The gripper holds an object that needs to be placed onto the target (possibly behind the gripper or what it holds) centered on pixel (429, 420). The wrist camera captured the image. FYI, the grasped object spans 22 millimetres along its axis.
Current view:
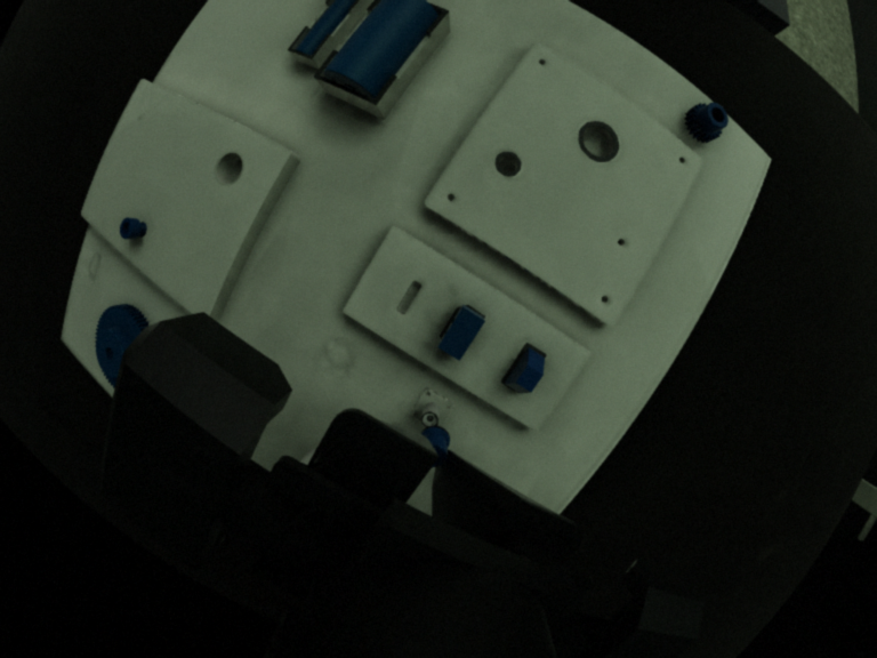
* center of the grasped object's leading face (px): [435, 437]
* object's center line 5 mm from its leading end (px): [433, 443]
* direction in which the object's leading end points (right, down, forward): [0.09, -0.28, 0.96]
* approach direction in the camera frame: [0.06, -0.15, 0.99]
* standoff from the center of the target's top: 9 mm
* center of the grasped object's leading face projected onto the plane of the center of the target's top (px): [436, 430]
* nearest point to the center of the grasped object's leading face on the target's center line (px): [428, 426]

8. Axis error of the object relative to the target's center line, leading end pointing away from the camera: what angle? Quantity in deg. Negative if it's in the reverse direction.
-8

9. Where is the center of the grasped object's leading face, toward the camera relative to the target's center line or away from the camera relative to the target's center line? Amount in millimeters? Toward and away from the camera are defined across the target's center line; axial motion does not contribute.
away, 5 mm
